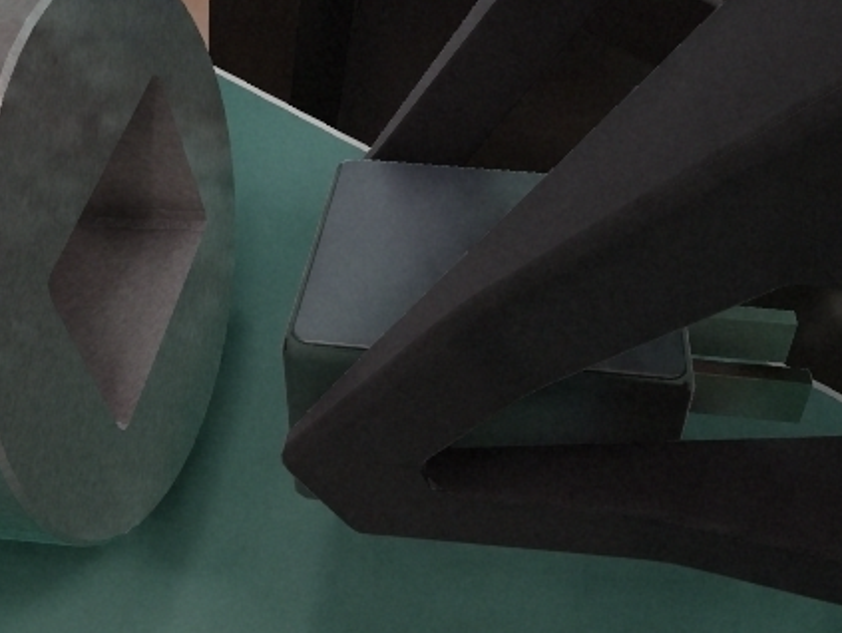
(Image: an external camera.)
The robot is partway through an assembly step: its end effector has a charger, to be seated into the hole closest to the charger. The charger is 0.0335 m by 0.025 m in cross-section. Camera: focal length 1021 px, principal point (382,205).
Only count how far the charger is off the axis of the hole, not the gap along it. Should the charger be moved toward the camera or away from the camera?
toward the camera
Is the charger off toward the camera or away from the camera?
away from the camera
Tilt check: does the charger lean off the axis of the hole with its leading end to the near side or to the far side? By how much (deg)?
Near side, 5 degrees
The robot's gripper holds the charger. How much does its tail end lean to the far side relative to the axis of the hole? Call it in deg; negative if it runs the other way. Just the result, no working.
+5
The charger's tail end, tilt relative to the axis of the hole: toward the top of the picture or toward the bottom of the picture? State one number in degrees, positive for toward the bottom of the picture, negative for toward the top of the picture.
+3
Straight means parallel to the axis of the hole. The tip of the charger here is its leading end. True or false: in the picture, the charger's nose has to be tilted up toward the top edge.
False
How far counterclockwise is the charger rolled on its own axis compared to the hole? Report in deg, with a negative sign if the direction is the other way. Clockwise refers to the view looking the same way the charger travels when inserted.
-8
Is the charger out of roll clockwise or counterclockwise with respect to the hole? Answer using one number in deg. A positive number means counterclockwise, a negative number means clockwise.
-8
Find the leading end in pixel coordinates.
(314,319)
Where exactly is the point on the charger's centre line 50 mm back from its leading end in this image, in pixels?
(754,361)
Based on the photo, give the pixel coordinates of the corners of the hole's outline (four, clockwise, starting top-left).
(156,67), (208,220), (124,437), (43,286)
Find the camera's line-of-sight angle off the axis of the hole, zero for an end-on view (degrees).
65 degrees
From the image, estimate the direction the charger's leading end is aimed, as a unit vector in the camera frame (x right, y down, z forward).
[-0.99, -0.08, 0.11]
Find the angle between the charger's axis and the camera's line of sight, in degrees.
80 degrees
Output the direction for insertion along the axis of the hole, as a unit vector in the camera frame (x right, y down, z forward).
[-0.98, -0.03, 0.20]
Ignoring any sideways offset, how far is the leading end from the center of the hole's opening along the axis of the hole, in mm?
20 mm
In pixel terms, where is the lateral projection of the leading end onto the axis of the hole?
(305,253)
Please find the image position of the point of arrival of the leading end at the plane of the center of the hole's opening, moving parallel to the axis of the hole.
(156,311)
